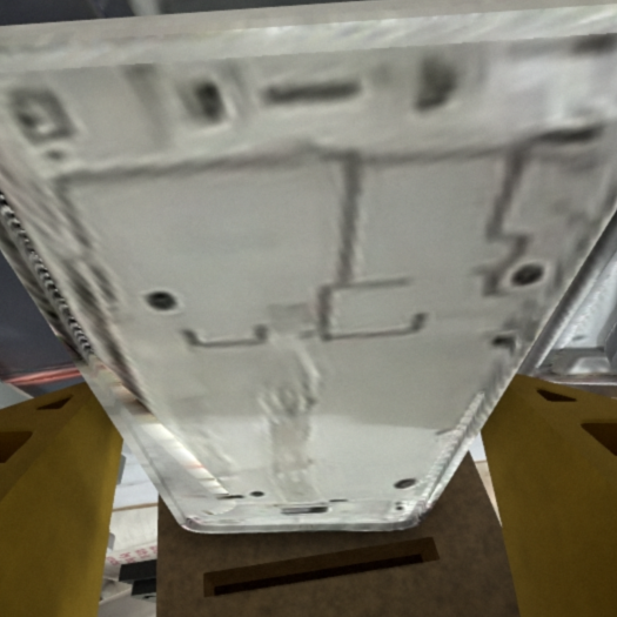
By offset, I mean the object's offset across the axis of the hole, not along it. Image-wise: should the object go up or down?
Down
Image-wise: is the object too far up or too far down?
Too far up
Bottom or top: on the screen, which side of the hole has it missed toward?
top
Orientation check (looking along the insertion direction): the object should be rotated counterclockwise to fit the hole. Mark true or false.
True
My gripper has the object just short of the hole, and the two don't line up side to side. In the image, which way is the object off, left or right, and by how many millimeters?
Left, 5.7 mm
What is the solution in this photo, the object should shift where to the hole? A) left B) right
B
